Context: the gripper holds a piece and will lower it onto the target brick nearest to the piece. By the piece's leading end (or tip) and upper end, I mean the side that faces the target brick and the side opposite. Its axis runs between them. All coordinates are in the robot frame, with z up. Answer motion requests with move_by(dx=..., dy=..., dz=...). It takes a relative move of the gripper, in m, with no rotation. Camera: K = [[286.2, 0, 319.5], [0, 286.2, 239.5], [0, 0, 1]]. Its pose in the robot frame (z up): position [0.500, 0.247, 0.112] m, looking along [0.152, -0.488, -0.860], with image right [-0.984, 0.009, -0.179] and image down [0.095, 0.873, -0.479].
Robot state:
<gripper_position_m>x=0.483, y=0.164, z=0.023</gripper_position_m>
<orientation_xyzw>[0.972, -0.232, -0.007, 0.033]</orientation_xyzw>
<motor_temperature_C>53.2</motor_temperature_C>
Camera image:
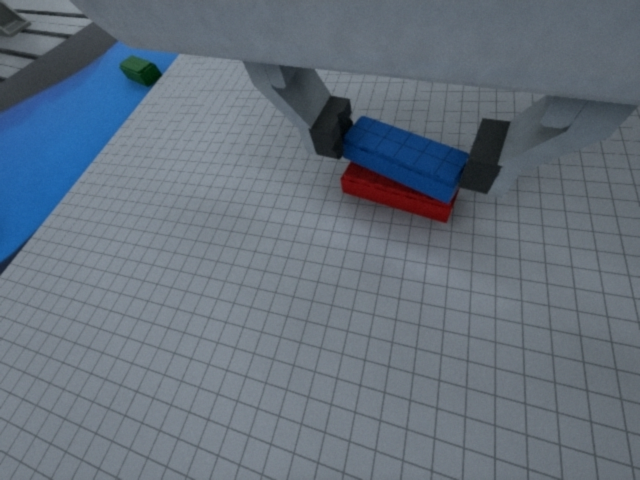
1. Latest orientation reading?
[0.972, -0.232, -0.007, 0.033]
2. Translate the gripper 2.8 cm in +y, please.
move_by(dx=0.000, dy=0.028, dz=0.000)
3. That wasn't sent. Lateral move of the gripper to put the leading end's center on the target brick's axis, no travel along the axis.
move_by(dx=0.001, dy=0.003, dz=0.000)
